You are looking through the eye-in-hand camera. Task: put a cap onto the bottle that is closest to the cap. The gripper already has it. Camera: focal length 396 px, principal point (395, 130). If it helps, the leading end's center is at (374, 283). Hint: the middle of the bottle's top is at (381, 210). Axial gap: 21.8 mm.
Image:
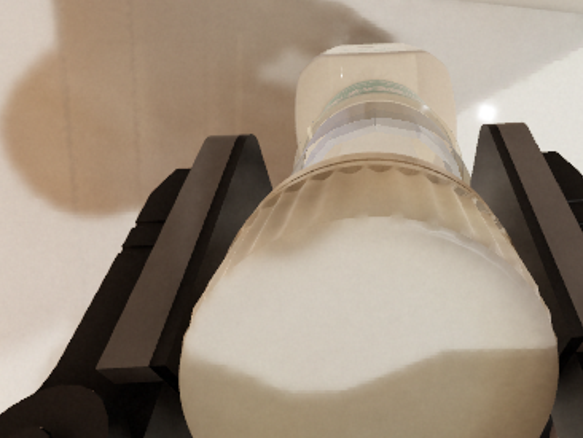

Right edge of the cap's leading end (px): (510, 276)
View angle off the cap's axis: 34°
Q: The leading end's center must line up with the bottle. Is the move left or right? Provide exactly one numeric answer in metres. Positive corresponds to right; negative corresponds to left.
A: +0.002
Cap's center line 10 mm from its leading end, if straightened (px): (375, 331)
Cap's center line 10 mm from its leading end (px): (374, 330)
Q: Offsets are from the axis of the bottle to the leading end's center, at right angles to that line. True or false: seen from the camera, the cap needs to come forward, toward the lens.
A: True
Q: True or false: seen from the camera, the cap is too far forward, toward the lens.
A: False
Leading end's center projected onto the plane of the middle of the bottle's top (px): (373, 217)
